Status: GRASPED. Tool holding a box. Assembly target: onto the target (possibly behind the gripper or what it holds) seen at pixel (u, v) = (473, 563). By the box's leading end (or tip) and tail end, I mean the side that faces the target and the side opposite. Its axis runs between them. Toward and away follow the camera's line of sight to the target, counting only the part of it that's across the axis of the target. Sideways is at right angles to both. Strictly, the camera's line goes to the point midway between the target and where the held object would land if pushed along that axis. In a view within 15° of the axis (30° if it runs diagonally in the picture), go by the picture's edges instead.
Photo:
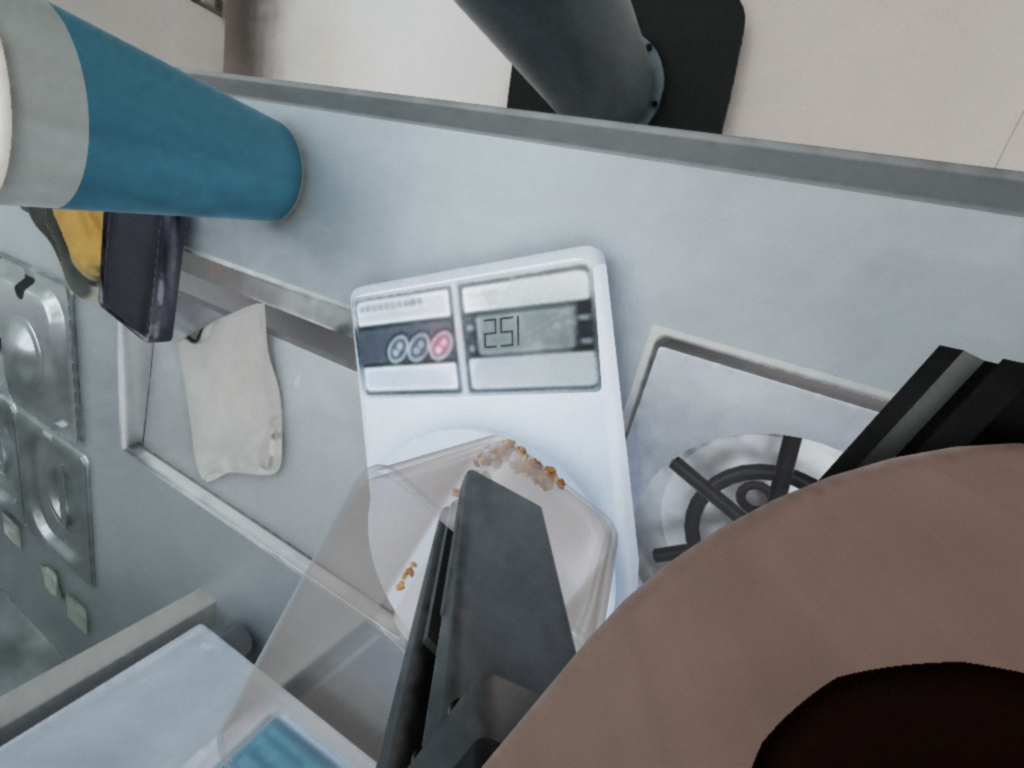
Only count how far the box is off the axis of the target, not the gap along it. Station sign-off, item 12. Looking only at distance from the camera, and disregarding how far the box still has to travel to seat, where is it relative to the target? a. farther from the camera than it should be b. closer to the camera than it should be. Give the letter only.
b
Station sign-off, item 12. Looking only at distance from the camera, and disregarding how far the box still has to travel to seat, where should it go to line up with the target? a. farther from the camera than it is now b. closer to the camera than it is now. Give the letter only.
a
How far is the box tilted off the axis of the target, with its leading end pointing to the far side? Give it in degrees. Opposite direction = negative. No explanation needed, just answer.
6.3
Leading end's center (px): (483,579)
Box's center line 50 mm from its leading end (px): (424,649)
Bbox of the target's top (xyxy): [367, 430, 611, 691]
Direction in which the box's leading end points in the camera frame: [0.37, -0.09, 0.93]
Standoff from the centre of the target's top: 1.51 cm
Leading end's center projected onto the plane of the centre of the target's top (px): (498,562)
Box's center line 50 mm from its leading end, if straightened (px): (416,656)
